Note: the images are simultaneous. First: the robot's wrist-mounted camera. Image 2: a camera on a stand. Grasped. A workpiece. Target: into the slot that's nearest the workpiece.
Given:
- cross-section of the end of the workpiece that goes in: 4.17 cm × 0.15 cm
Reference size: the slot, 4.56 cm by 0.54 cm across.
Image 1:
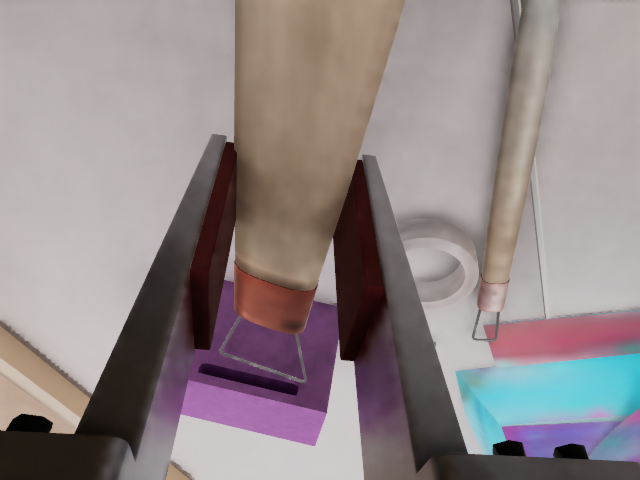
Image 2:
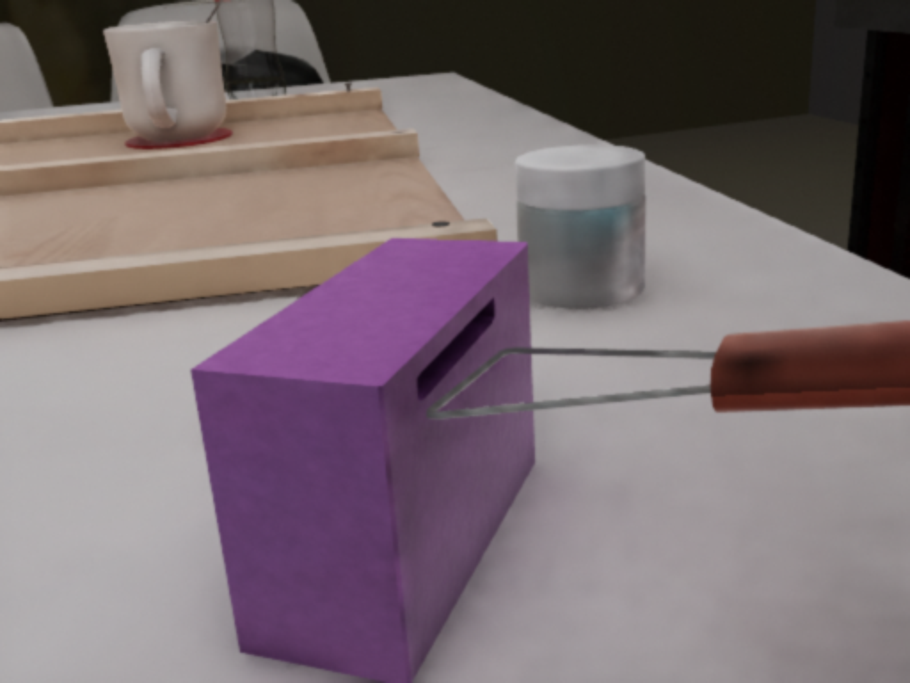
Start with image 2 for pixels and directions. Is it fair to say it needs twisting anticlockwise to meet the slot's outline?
Yes

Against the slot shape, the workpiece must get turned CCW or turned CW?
CCW

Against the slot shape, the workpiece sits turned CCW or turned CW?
CW

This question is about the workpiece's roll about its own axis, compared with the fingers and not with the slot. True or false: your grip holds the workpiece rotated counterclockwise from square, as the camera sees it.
False

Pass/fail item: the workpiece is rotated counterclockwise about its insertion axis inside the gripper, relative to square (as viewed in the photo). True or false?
False

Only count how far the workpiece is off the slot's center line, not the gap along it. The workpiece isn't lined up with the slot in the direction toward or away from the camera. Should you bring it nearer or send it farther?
Farther

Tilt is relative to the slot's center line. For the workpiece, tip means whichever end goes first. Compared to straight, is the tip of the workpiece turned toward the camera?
No

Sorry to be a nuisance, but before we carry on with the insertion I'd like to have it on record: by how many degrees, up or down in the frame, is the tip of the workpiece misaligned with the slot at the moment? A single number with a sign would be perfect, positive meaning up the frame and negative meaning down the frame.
-7.4°

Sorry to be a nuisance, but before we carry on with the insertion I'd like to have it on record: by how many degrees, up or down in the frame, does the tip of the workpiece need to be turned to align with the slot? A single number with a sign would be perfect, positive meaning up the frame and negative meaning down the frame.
+7.4°

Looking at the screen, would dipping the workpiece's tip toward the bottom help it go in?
No

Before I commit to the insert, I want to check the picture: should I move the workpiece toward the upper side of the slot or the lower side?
Move it toward the upper side in the picture.

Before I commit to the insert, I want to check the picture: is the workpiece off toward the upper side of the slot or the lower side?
It's off toward the lower side in the picture.

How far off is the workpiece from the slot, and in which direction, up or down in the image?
6.7 mm down
